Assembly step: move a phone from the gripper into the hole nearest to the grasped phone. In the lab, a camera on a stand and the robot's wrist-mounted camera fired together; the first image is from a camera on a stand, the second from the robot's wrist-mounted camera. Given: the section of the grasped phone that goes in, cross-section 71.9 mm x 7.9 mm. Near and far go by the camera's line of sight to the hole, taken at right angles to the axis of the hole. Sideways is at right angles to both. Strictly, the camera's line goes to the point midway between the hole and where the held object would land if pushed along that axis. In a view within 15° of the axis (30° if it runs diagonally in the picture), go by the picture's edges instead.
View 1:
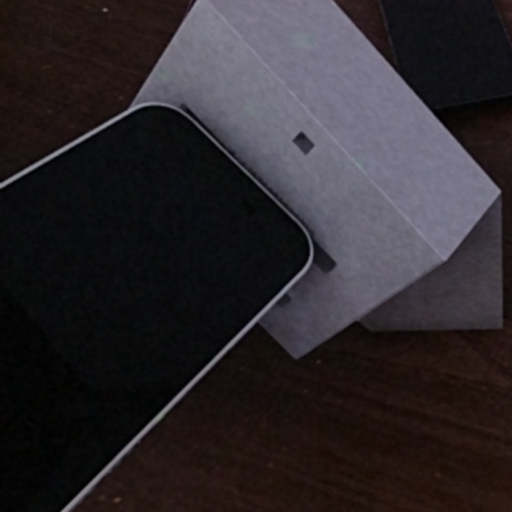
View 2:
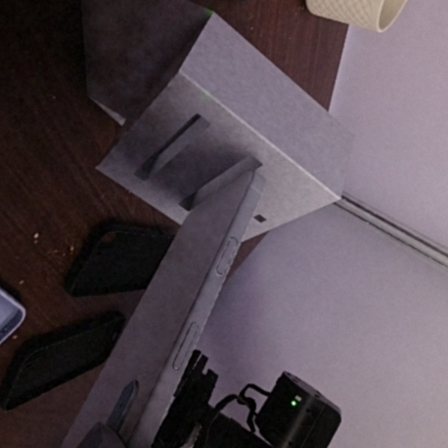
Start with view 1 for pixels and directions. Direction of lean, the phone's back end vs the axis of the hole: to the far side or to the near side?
Far side
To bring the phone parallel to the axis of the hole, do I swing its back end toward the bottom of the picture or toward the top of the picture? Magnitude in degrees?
1.7° up
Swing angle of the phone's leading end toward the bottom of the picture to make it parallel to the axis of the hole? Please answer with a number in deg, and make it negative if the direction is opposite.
+1.7
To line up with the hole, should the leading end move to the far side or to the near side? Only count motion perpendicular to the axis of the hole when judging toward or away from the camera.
Far side
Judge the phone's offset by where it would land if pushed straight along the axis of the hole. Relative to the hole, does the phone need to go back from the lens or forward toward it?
Back from the lens, 4.0 mm.
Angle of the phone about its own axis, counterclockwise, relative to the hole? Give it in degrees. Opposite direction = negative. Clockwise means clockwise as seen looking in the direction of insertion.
+1.9
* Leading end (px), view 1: [244, 176]
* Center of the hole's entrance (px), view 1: [256, 191]
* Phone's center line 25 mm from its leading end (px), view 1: [189, 219]
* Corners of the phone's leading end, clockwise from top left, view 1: [181, 104], [314, 234], [304, 243], [173, 117]
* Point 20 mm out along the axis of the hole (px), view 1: [215, 222]
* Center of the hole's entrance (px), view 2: [215, 186]
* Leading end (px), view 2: [226, 191]
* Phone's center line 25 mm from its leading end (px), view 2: [208, 228]
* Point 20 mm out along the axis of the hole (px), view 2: [203, 215]
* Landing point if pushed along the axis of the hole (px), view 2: [228, 187]
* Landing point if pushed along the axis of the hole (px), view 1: [250, 172]
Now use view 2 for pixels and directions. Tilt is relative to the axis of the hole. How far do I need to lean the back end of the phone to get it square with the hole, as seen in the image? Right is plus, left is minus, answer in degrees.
3.7°
